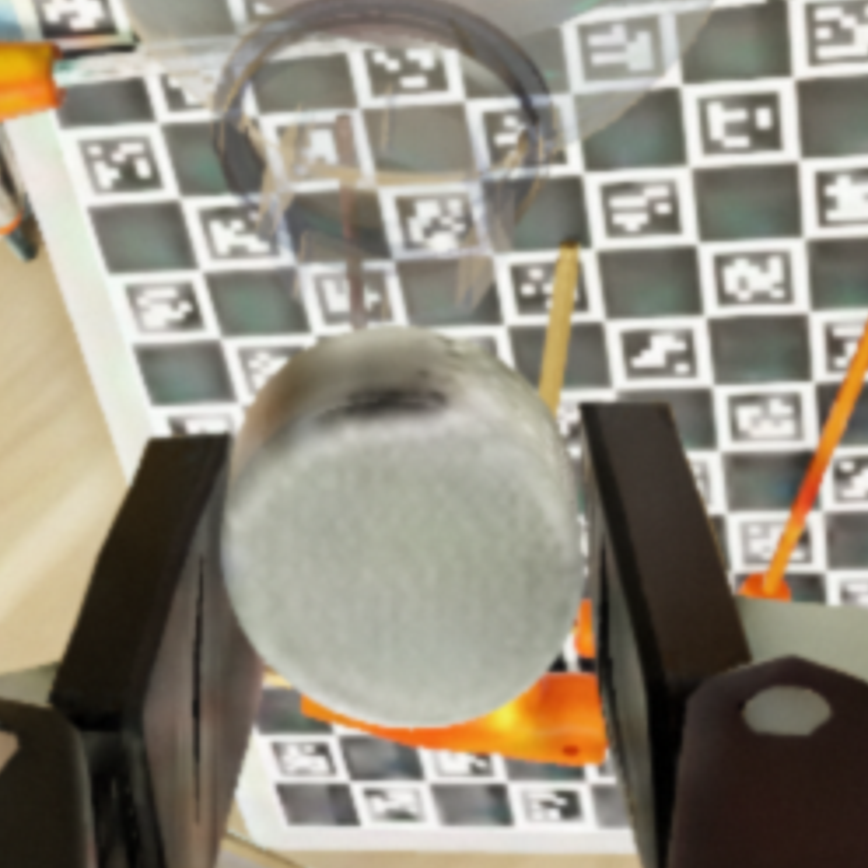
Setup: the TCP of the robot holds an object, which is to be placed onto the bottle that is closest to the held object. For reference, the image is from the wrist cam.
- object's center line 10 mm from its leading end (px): [397, 556]
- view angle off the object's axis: 28°
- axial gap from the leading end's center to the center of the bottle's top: 24.2 mm
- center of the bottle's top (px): [384, 241]
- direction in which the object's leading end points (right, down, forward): [0.12, -0.27, 0.96]
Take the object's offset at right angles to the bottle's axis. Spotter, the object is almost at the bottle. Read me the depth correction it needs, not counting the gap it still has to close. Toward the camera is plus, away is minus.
+2.2 mm
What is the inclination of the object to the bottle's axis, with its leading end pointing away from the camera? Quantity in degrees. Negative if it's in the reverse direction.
21
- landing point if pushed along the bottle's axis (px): [420, 264]
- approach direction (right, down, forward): [0.13, -0.60, 0.79]
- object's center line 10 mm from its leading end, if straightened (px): [394, 597]
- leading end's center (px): [402, 488]
